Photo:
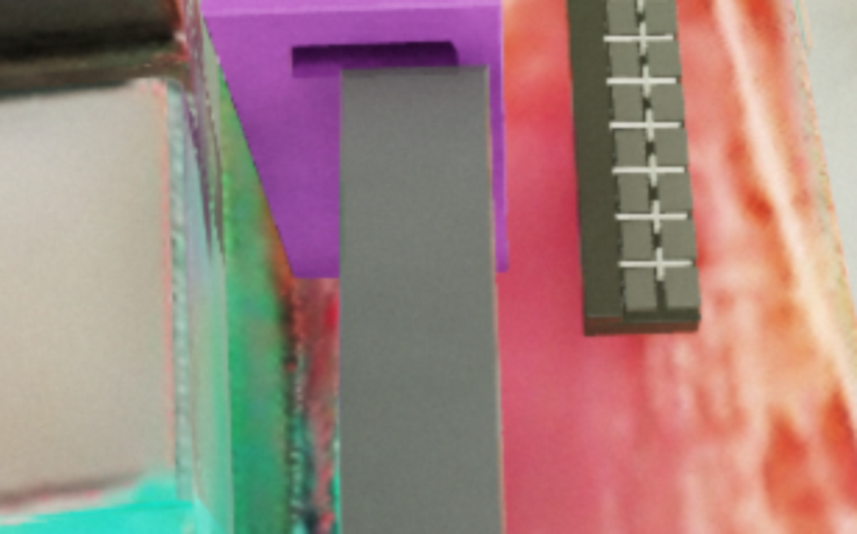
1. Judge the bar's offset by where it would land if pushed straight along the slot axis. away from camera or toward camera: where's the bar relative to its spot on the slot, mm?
away from camera, 1.4 mm
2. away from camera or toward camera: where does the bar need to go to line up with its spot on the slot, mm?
toward camera, 1.4 mm
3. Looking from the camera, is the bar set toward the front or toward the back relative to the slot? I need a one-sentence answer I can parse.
It is set toward the back.
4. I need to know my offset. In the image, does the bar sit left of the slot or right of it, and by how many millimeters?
Right of it, 4.8 mm
